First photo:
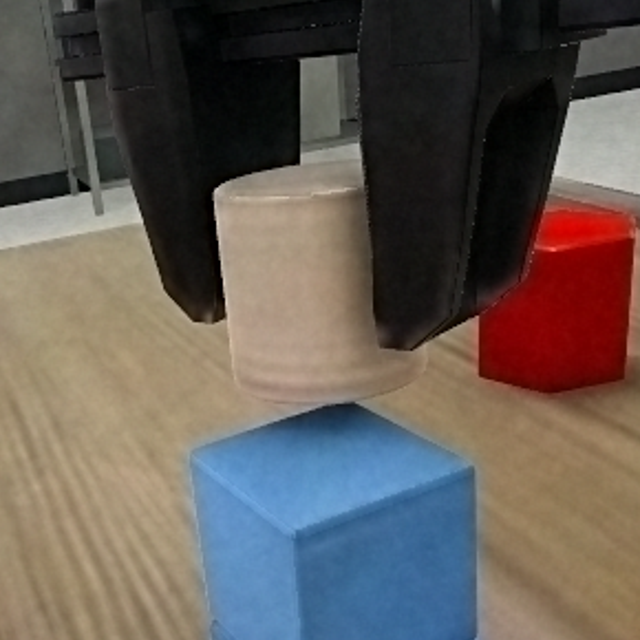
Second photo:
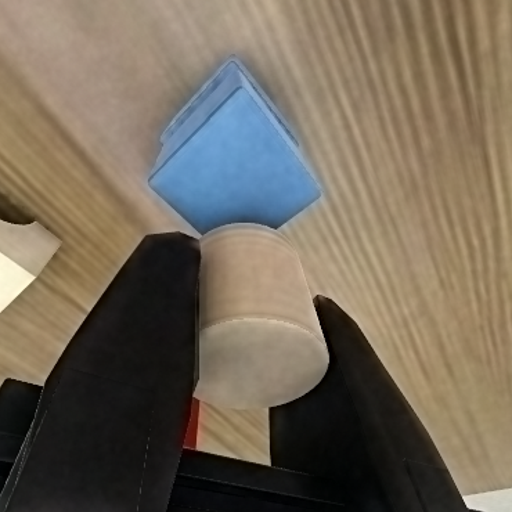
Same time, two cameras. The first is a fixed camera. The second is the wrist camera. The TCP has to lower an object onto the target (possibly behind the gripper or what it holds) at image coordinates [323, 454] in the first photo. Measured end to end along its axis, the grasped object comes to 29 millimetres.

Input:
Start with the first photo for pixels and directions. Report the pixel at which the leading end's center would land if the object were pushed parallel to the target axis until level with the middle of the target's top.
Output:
[330, 396]
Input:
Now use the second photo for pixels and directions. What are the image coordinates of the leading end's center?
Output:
[240, 271]
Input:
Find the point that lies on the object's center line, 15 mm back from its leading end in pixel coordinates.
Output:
[244, 314]
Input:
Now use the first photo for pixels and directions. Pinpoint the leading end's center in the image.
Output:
[329, 373]
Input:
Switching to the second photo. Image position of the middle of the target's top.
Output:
[235, 190]
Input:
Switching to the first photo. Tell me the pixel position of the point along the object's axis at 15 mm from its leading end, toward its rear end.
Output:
[321, 276]
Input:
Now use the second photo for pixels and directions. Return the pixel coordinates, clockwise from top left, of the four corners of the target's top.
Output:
[241, 83], [326, 195], [230, 265], [143, 184]
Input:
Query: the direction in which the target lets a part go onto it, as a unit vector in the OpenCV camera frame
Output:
[0.03, -0.62, 0.79]
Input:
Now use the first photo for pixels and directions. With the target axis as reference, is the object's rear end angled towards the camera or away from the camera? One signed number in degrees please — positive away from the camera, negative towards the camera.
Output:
3
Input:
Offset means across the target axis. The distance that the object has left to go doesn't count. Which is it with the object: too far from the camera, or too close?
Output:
Too far from the camera, 20 mm.
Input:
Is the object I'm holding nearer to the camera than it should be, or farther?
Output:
It's farther than it should be.
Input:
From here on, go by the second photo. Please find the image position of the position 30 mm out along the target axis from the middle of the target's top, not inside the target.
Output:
[239, 268]
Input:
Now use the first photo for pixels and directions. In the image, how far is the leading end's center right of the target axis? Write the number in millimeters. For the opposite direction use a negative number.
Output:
2
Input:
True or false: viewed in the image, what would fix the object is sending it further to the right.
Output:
False
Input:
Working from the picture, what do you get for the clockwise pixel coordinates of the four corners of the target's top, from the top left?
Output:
[182, 447], [347, 394], [480, 461], [292, 530]
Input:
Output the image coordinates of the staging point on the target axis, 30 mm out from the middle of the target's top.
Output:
[308, 238]
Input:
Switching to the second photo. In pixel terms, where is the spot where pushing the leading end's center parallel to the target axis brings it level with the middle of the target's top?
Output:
[240, 262]
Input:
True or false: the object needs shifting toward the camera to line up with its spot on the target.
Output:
True
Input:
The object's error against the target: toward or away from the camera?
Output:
Away
